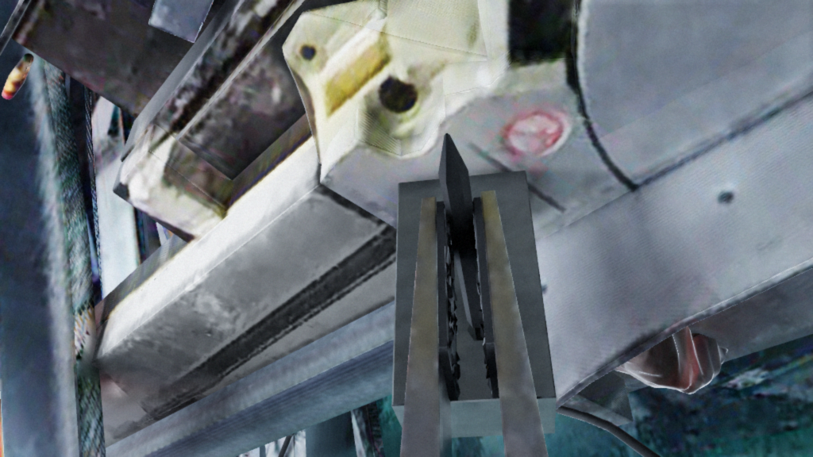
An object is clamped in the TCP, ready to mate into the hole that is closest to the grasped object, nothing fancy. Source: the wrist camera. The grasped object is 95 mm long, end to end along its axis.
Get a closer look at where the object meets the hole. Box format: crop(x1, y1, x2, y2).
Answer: crop(420, 260, 530, 370)
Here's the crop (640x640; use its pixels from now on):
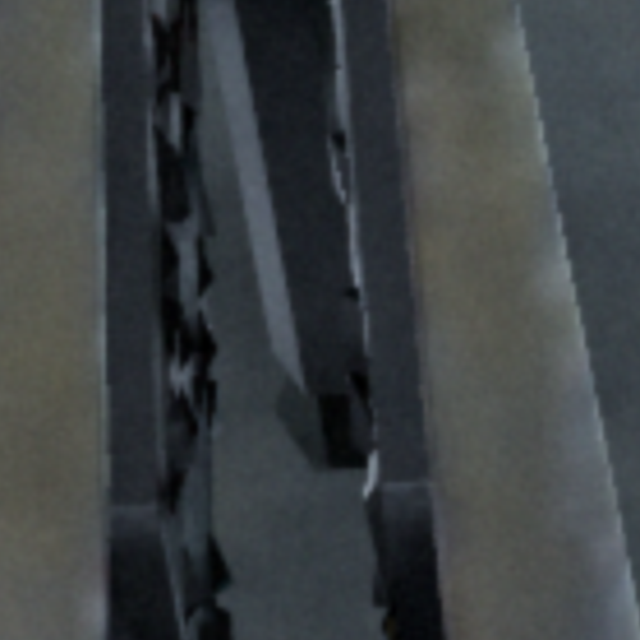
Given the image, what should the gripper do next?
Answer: Shift the object 3.4 mm toward the camera. Then push it straight in.
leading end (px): (335, 348)
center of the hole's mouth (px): (352, 402)
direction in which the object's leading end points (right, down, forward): [0.17, 0.58, 0.79]
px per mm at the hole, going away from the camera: 14.6
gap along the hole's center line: 0.9 mm
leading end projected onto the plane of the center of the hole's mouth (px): (336, 355)
